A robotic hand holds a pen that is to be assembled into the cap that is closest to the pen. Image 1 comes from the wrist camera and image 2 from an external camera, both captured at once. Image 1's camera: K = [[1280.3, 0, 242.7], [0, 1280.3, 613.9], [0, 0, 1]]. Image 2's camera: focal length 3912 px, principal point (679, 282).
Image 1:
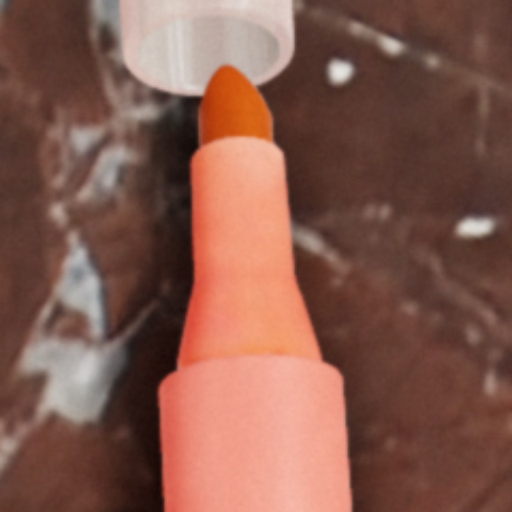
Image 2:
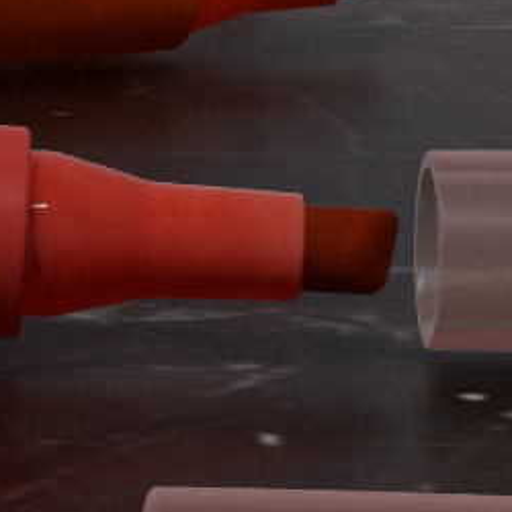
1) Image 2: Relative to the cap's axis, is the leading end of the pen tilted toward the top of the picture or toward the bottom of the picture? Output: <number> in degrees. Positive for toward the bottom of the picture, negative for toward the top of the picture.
3

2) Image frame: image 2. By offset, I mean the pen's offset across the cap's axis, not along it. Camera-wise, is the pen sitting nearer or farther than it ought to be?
nearer

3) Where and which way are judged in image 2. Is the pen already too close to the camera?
Yes

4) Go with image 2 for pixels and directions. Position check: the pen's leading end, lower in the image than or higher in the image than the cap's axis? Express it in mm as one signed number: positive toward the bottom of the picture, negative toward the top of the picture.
0.2

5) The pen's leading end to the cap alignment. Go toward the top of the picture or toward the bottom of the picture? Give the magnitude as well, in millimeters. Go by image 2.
Up, 0.2 mm

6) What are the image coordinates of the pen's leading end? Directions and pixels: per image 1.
(232, 79)

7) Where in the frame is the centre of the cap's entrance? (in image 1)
(208, 54)

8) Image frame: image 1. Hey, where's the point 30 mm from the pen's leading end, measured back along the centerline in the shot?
(253, 429)

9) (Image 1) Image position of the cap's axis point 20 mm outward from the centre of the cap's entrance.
(222, 288)

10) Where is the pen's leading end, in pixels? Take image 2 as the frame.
(397, 252)

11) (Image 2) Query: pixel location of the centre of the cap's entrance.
(426, 250)

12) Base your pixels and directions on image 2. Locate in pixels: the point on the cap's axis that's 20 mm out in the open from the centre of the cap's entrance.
(145, 248)

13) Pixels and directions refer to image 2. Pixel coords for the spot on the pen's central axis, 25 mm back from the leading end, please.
(41, 233)

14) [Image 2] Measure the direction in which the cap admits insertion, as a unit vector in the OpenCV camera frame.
[0.98, 0.00, 0.20]

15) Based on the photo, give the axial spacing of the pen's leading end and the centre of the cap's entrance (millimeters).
2.4 mm

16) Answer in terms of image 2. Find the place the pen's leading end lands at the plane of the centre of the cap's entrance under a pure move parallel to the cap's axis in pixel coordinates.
(430, 252)

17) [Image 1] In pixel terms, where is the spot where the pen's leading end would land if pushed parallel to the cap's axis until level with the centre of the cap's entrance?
(231, 52)

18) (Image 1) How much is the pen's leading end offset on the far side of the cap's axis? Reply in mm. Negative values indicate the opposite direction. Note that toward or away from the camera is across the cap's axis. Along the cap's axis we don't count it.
-0.2
